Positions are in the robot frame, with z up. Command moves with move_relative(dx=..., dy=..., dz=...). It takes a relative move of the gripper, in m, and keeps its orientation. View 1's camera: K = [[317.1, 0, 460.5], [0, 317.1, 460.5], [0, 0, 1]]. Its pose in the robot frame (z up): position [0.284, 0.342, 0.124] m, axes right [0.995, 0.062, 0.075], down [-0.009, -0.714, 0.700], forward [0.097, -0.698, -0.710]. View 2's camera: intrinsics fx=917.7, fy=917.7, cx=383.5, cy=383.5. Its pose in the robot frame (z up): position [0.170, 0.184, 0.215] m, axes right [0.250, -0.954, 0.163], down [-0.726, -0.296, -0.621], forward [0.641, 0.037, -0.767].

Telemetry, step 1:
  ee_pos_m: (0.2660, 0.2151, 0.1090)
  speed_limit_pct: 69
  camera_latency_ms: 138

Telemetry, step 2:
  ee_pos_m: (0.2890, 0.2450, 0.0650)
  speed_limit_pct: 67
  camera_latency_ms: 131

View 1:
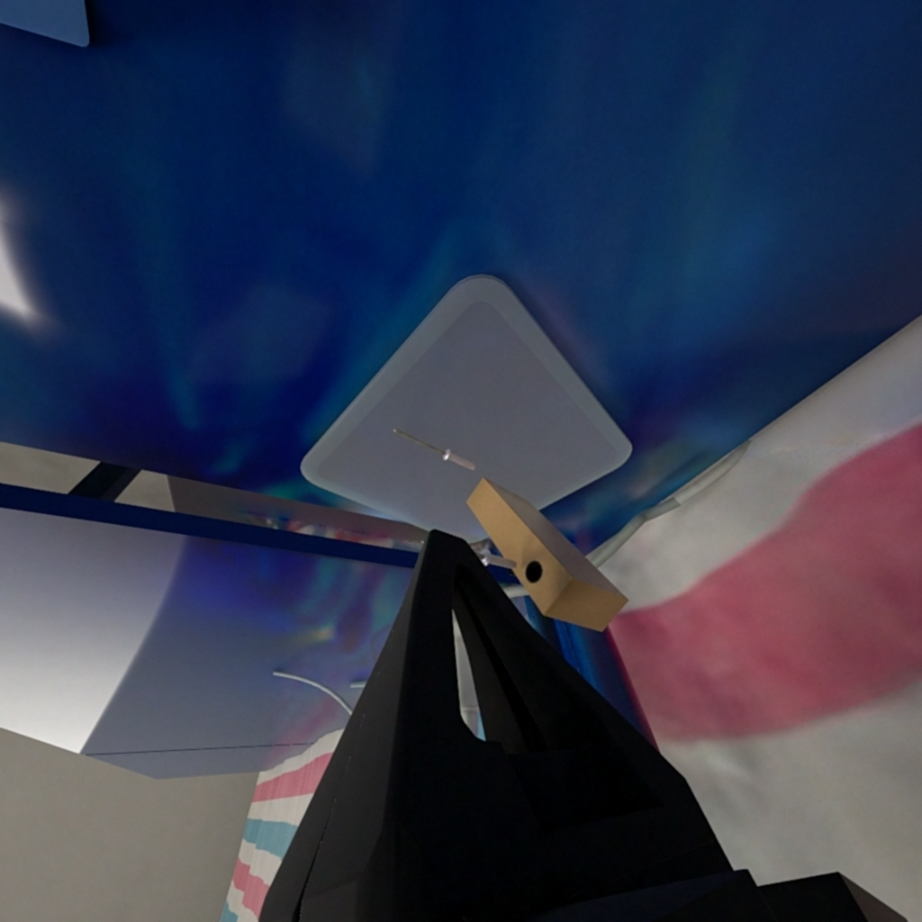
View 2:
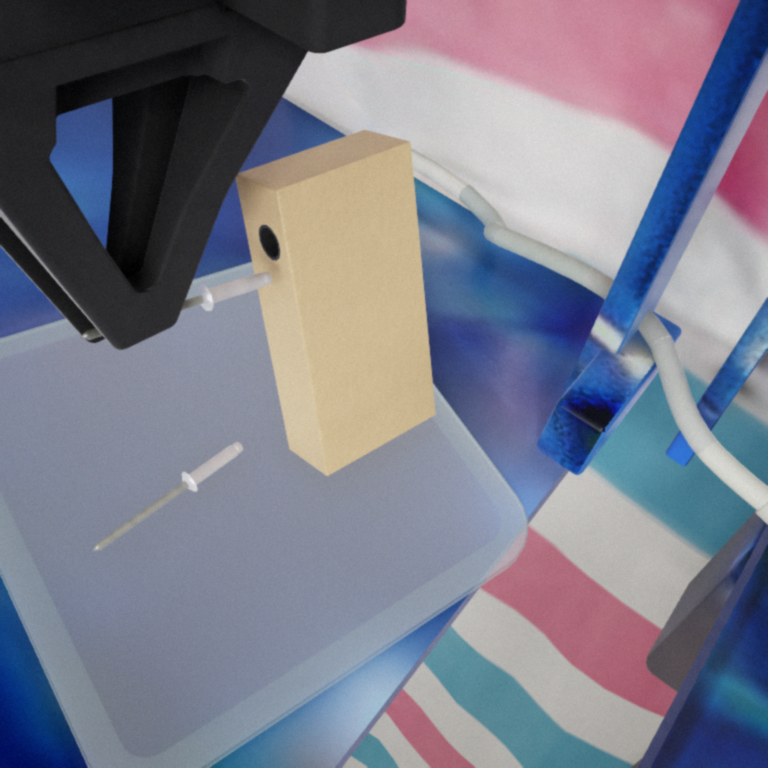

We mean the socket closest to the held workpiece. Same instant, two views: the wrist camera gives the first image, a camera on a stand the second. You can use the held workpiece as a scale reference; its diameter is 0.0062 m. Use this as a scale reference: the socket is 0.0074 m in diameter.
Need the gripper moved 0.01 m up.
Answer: move_relative(dx=0.0000, dy=0.0000, dz=0.0100)
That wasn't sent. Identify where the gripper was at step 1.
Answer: (0.2660, 0.2151, 0.1090)
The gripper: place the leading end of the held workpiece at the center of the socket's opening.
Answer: move_relative(dx=0.0061, dy=0.0028, dz=0.0045)
